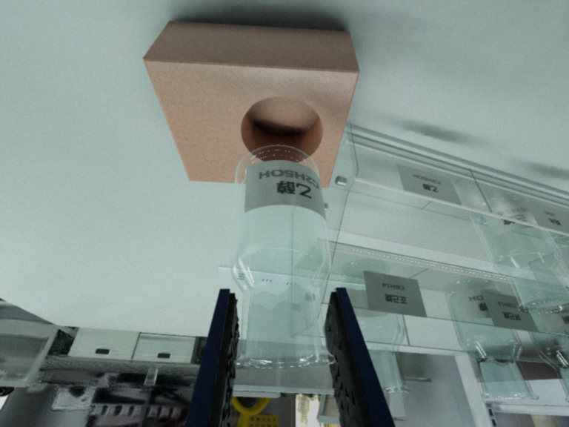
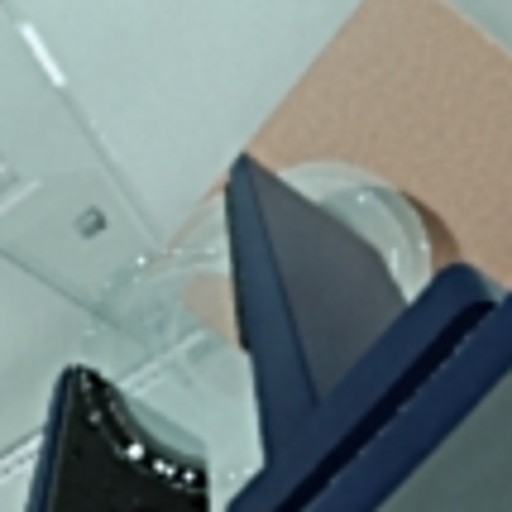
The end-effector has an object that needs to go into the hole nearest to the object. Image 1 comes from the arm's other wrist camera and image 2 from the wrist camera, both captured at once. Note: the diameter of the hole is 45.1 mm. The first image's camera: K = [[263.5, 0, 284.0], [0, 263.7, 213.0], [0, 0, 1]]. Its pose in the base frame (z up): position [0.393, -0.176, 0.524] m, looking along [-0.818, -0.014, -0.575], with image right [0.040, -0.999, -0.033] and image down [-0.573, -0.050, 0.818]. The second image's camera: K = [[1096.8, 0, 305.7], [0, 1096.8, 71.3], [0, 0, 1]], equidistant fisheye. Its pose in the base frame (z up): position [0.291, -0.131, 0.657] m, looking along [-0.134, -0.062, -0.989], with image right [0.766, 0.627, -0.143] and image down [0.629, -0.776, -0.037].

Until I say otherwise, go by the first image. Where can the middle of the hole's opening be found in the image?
[281, 135]
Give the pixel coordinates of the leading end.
[276, 174]
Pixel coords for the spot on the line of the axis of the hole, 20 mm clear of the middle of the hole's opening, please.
[279, 160]
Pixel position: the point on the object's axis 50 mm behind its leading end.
[280, 262]
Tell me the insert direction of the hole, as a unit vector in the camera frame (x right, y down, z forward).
[0.03, -0.82, 0.57]
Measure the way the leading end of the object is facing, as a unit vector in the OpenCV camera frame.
[-0.04, -0.84, 0.53]
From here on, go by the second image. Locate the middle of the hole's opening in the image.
[370, 282]
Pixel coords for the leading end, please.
[330, 263]
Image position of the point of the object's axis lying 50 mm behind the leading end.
[270, 311]
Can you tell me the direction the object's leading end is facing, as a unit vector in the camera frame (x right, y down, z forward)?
[0.23, 0.00, 0.97]
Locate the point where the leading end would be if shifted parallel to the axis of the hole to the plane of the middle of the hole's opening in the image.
[341, 251]
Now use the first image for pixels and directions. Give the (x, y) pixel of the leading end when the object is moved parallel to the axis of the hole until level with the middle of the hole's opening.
[278, 148]
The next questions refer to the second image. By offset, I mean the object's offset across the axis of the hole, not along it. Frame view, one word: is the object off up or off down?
up
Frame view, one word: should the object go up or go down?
down
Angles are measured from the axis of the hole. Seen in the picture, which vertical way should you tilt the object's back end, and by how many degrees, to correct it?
Up, 2°
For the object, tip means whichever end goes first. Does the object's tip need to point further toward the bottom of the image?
Yes
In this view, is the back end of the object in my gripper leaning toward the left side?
Yes
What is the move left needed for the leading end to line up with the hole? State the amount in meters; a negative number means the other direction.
-0.0067
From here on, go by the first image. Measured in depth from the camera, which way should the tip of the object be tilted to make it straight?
Away from the camera
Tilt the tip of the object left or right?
Right
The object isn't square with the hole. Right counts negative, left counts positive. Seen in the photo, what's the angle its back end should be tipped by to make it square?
5°
